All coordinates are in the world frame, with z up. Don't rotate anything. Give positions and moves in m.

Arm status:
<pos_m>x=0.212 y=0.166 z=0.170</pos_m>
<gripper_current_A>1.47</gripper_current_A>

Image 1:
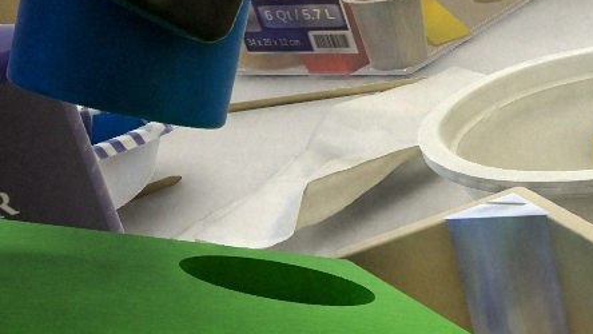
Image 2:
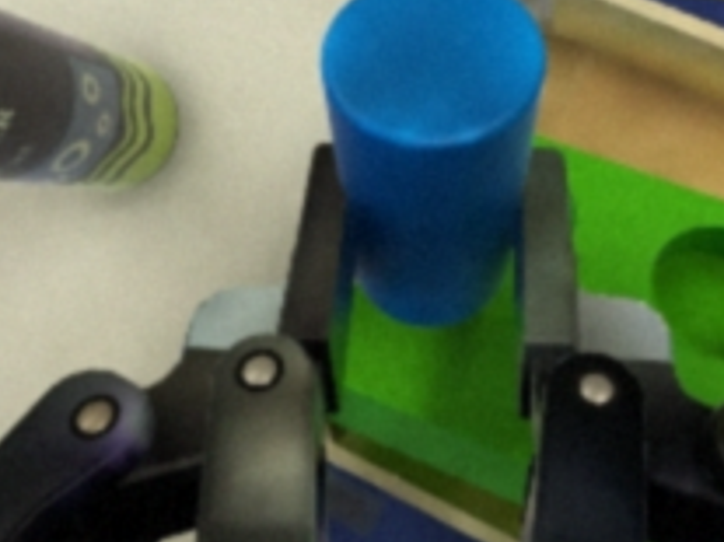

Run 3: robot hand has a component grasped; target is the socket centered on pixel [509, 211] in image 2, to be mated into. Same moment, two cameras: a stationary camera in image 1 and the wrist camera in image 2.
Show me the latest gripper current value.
1.47 A
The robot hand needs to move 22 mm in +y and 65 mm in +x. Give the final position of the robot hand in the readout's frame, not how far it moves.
x=0.277 y=0.188 z=0.170
